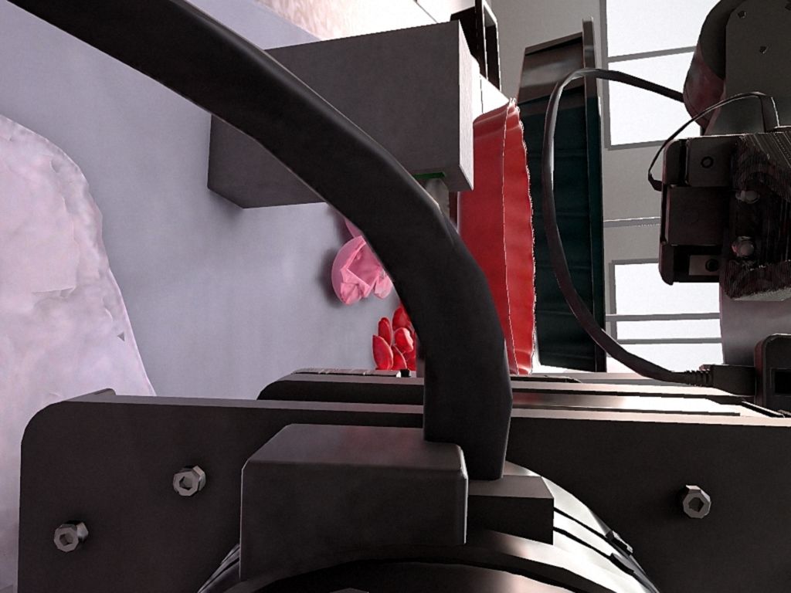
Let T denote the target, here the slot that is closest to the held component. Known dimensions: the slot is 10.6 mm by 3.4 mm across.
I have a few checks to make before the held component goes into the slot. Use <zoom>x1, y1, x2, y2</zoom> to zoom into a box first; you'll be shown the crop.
<zoom>390, 130, 500, 240</zoom>
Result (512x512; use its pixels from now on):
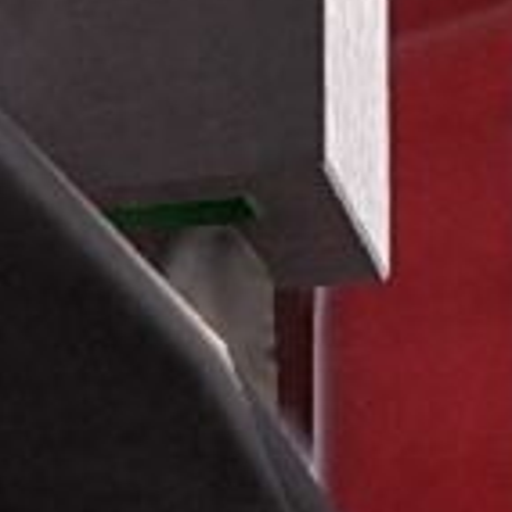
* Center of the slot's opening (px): [161, 214]
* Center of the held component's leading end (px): [199, 228]
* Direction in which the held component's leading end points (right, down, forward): [-0.01, -1.00, 0.02]
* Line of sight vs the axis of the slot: 70 degrees
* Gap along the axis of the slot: 0.3 mm
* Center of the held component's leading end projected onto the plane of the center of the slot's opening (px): [199, 223]
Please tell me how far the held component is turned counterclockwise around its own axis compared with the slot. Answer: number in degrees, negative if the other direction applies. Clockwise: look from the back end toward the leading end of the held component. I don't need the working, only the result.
-13
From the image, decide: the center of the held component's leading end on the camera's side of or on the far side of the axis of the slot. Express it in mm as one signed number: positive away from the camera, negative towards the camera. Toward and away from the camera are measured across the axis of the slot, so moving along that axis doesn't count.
+1.5
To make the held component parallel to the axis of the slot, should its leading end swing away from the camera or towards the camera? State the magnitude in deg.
Away, 8 degrees
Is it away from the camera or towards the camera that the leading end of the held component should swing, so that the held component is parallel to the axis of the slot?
Away
